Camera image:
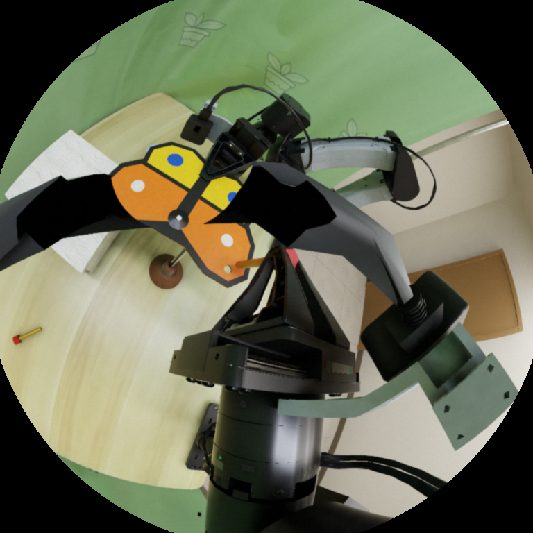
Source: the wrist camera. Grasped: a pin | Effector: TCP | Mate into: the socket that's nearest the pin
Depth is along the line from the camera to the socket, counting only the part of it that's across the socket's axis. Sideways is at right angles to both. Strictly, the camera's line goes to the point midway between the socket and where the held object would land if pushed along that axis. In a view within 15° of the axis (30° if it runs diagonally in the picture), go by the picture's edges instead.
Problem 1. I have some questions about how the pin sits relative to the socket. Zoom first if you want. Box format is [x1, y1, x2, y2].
[170, 220, 270, 320]
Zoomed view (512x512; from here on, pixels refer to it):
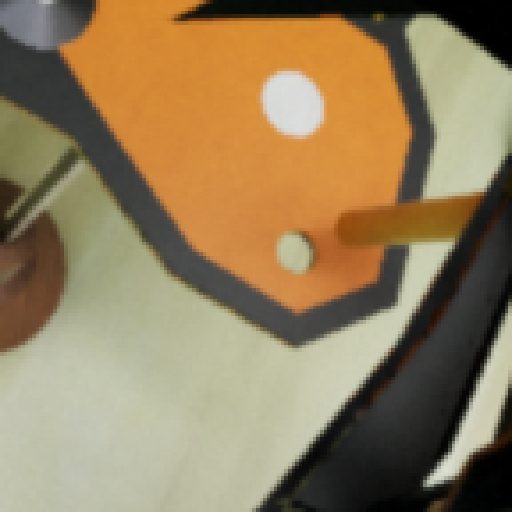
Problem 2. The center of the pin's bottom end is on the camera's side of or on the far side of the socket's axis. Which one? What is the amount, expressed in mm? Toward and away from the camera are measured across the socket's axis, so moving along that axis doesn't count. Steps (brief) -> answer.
Leading end at [348, 230], socket at [296, 251]
Gap along the axis ≈ 16.4 mm
Pushed straight in, it lands at [312, 246]
Its miss has a component of 16.7 px away from the camera
Scale that way ≈ 3.87 px/mm
Offset = 16.7 / 3.87 = 4.3 mm
So: Far side, 4.3 mm
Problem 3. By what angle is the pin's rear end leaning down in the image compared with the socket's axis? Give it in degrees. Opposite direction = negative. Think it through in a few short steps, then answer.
Leading end at [348, 230]
30 mm back along its center line: [425, 221]
If it were straight, that would be at [428, 194]
The difference has a component of 23.4 px down in the image
At about 5.38 px/mm, that's 23.4 / 5.38 = 4.3 mm
Its rear end leans asin(4.3 / 30) = 8° that way, so its leading end points up in the image
So: 8
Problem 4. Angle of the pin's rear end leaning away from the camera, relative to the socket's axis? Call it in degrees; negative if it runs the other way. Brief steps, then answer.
Leading end at [348, 230]
30 mm back along its center line: [425, 221]
If it were straight, that would be at [428, 194]
The difference has a component of 12.0 px towards the camera
At about 4.28 px/mm, that's 12.0 / 4.28 = 2.8 mm
Its rear end leans asin(2.8 / 30) = 5° that way, so its leading end points away from the camera
So: -5
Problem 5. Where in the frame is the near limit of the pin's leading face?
[333, 236]
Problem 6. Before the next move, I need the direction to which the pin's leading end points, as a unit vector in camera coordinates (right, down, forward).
[-0.60, 0.05, 0.80]
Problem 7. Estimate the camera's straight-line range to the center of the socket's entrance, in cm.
22.2 cm
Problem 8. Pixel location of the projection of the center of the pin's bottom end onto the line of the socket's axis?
[332, 235]
